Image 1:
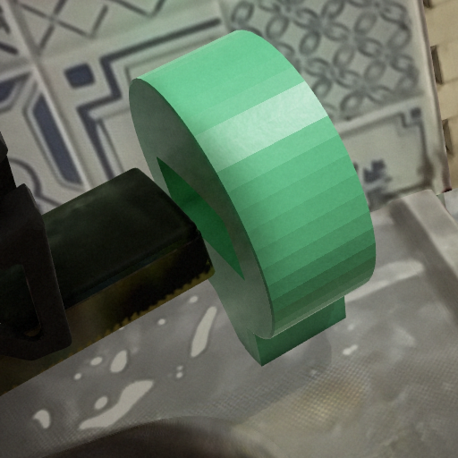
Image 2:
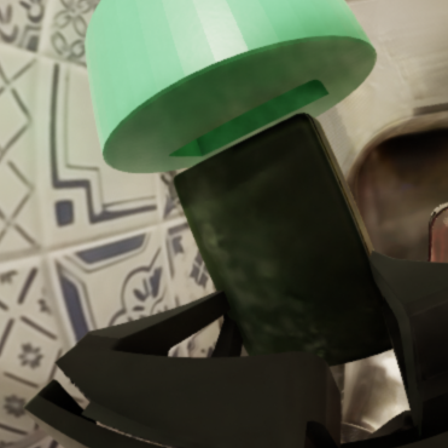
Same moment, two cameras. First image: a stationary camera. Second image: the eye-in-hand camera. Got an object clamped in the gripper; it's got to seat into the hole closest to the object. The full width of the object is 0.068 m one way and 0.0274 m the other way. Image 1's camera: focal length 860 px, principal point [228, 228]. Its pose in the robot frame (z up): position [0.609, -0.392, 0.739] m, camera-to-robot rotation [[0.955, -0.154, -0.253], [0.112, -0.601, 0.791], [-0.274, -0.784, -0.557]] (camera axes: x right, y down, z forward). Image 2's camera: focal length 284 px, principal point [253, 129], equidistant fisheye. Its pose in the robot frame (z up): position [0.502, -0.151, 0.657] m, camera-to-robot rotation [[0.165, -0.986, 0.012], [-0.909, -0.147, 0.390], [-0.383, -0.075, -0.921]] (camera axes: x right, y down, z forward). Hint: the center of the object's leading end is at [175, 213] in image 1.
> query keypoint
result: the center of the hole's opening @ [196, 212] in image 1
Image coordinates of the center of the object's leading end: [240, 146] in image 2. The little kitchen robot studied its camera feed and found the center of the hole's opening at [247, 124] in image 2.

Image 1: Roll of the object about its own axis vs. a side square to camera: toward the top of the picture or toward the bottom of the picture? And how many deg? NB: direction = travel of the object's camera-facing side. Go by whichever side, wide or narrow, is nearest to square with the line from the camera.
32° down

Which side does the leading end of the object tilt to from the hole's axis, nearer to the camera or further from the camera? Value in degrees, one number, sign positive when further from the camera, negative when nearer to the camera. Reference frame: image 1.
1

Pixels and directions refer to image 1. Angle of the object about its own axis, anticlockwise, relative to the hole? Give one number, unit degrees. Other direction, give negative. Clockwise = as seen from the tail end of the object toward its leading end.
0

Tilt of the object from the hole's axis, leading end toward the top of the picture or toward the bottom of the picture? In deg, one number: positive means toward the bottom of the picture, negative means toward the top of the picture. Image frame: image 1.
-1

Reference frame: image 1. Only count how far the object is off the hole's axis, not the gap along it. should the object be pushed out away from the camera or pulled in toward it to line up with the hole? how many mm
pulled in toward the camera, 5 mm

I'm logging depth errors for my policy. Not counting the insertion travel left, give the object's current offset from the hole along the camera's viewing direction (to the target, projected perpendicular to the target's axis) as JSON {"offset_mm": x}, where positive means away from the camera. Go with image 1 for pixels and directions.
{"offset_mm": 5}
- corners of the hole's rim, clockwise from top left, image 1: [153, 150], [222, 216], [245, 281], [175, 209]
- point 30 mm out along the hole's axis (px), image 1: [134, 245]
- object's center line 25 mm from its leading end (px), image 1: [123, 241]
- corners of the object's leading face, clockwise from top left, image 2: [167, 176], [301, 107], [314, 116], [199, 172]
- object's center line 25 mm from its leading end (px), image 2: [262, 199]
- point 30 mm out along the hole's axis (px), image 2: [273, 189]
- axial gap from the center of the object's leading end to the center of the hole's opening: 8 mm
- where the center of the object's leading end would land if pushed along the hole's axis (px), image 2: [234, 130]
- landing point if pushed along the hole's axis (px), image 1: [190, 205]

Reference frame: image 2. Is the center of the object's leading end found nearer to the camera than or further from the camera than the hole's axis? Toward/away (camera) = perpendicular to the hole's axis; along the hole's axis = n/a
further

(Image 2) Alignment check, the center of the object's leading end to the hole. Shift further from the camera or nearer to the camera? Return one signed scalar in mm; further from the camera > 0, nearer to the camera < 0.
-2
